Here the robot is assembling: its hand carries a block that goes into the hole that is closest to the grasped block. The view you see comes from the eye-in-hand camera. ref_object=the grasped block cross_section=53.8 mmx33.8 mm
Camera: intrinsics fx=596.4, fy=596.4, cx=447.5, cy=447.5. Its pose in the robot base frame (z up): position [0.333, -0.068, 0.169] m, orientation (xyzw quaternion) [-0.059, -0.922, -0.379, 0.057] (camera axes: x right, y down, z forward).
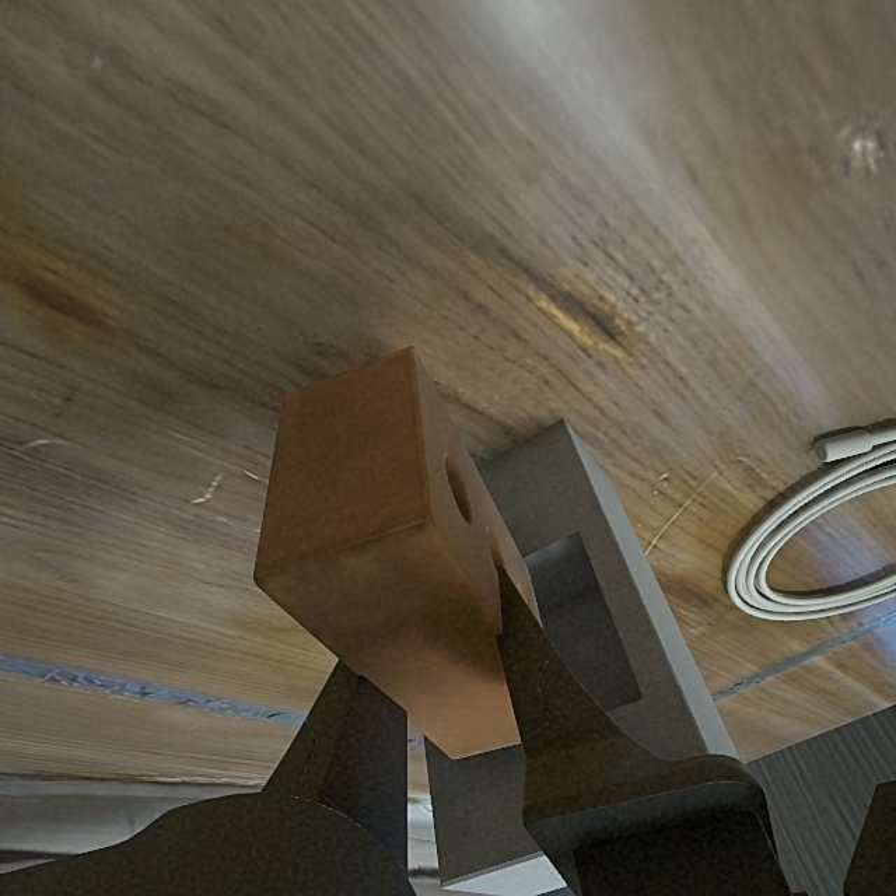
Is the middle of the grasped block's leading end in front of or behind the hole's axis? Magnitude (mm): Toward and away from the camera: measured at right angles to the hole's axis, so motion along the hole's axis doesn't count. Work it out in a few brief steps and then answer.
Leading end at x=494, y=657, hole at x=553, y=629
Gap along the axis ≈ 8.8 mm
Pushed straight in, it lands at x=508, y=666
Its miss has a component of 18.6 px away from the viewer
Scale that way ≈ 2.77 px/mm
Offset = 18.6 / 2.77 = 6.7 mm
=> behind, 6.7 mm
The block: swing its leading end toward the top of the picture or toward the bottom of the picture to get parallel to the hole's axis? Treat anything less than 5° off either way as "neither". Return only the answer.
up
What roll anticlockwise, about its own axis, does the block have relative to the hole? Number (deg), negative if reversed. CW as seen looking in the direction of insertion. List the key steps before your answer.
Across its leading end, its midline runs from x=443, y=671 to x=546, y=642
Matched to the hole, that would run from x=444, y=673 to x=546, y=641
So it's rolled about 2° clockwise
=> -2
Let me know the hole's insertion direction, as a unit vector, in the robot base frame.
[-0.49, 0.87, 0.00]
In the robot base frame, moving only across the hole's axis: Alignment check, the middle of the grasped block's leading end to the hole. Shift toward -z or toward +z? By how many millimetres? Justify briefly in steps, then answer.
Move toward the bottom of the picture ≈ -17.5 mm, along [0.69, 0.39, 0.60]
Move away from the viewer ≈ -6.7 mm, along [0.52, 0.30, -0.80]
z: -17.5 × 0.6 + -6.7 × -0.8 = -5.1 mm
=> -z, 5.1 mm
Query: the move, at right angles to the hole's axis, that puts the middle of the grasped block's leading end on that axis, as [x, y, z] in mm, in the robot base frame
[-15.7, -8.9, -5.2]
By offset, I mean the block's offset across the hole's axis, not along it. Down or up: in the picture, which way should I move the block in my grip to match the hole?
up
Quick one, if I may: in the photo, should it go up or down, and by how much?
Up, 17.5 mm
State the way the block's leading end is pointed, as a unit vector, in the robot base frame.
[-0.29, 0.96, 0.04]
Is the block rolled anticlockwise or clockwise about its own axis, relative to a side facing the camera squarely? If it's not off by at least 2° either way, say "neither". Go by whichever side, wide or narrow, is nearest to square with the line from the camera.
clockwise
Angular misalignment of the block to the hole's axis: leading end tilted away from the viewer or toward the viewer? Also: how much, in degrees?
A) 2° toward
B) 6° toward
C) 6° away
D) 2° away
C
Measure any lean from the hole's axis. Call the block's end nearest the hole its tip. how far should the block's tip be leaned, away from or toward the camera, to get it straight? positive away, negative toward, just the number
-6°
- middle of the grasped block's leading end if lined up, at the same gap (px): x=540, y=619
